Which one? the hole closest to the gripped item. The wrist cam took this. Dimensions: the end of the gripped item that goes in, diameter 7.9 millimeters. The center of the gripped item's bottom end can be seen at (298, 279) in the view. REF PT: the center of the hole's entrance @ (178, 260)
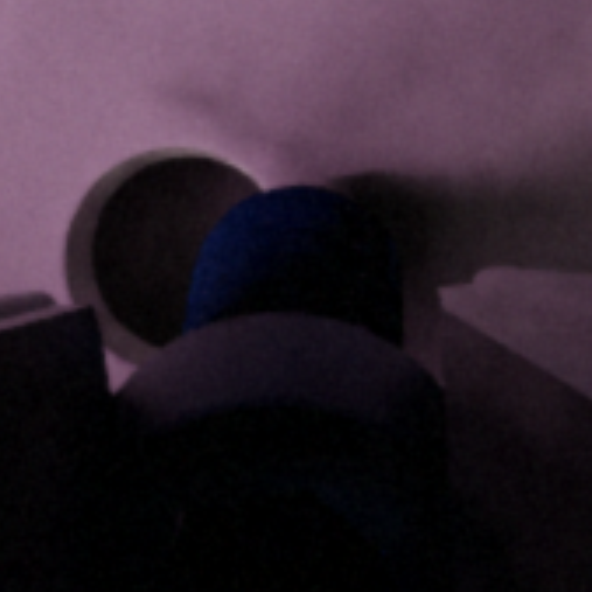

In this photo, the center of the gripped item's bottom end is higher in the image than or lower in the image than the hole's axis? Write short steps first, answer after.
Leading end at (298, 279), hole at (178, 260)
Gap along the axis ≈ 3.4 mm
Pushed straight in, it lands at (297, 277)
Its miss has a component of 16.8 px toward the bottom of the picture
Scale that way ≈ 25.44 px/mm
Offset = 16.8 / 25.44 = 0.7 mm
Final answer: lower

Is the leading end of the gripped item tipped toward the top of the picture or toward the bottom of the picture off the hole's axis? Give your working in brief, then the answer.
Leading end at (298, 279)
20 mm back along its center line: (282, 491)
If it were straight, that would be at (300, 296)
The difference has a component of 197.8 px toward the bottom of the picture
At about 31.92 px/mm, that's 197.8 / 31.92 = 6.2 mm
Its back end leans asin(6.2 / 20) = 18° that way, so its leading end points toward the top of the picture
Final answer: up

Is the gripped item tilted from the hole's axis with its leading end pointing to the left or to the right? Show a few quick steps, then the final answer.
Leading end at (298, 279)
20 mm back along its center line: (282, 491)
If it were straight, that would be at (300, 296)
The difference has a component of 17.7 px to the left
At about 31.99 px/mm, that's 17.7 / 31.99 = 0.6 mm
Its back end leans asin(0.6 / 20) = 2° that way, so its leading end points to the right
Final answer: right

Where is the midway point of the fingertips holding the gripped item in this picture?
(260, 409)

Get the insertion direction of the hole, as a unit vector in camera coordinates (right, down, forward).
[0.01, -0.06, 1.00]
